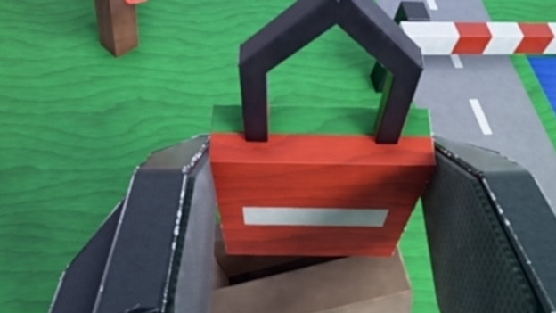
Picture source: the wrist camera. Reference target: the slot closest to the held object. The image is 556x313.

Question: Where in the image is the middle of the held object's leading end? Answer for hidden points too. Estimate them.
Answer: (309, 232)
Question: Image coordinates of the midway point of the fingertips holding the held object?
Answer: (316, 151)
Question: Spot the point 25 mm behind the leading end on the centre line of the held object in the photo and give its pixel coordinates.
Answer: (316, 174)
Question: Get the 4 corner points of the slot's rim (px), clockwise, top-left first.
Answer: (204, 244), (352, 206), (366, 252), (211, 291)
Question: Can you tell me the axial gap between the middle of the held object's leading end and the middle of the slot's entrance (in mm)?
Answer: 9
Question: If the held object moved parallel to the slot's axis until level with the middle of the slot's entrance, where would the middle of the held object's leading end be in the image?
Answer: (314, 249)
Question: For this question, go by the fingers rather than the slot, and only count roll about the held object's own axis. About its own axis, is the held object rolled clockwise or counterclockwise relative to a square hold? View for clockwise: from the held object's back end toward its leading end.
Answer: Clockwise
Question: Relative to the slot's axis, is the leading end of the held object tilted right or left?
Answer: Left
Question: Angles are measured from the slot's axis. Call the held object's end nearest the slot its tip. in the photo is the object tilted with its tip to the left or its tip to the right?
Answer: left
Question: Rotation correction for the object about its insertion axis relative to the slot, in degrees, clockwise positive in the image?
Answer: -12
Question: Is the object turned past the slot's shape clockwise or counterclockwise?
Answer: clockwise
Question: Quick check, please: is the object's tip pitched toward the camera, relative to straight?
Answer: No
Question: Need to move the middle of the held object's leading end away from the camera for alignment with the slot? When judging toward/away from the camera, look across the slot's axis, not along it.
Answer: Yes
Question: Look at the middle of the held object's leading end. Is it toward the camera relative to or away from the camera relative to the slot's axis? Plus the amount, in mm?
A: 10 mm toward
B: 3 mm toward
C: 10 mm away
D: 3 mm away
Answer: B
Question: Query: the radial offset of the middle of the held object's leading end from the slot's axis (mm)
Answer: 8
